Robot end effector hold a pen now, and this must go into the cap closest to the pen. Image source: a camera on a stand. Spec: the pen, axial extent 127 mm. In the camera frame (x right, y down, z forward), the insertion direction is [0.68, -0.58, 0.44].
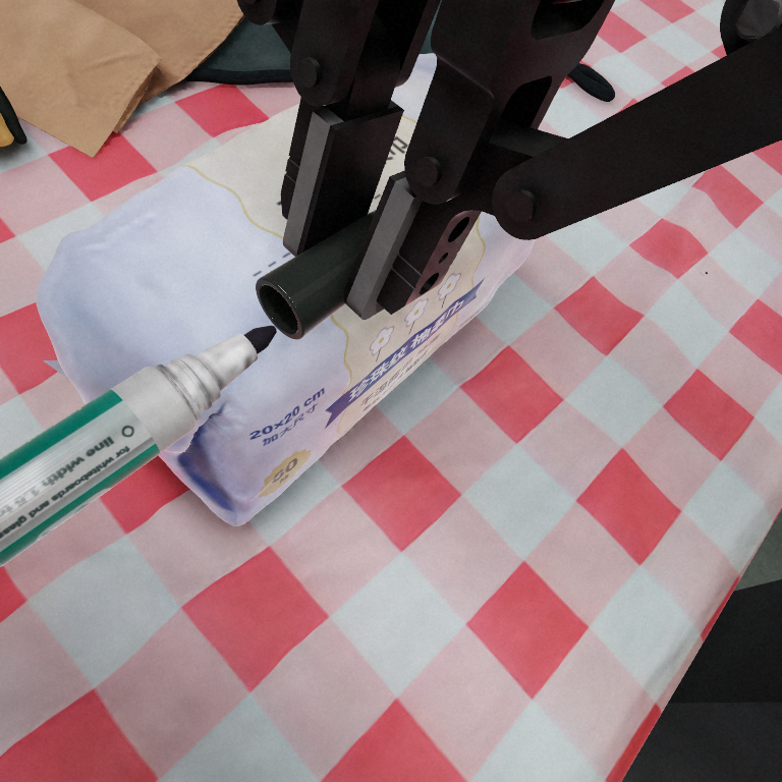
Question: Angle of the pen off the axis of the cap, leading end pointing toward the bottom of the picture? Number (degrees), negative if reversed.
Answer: +1

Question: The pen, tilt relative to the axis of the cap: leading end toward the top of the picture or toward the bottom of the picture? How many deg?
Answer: 1° down

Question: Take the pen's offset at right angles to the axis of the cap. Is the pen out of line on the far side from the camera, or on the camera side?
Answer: On the camera side, 1.3 mm.

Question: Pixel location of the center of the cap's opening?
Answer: (278, 310)

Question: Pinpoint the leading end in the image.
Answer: (274, 328)

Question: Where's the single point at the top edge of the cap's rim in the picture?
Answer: (261, 286)

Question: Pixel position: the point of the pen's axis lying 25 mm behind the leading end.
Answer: (179, 392)

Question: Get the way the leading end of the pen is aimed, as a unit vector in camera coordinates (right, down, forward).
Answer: [0.69, -0.57, 0.44]

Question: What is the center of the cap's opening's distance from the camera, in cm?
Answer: 14.2 cm

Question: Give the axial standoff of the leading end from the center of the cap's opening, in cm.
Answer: 0.39

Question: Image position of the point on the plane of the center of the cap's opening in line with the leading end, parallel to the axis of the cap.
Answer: (287, 319)
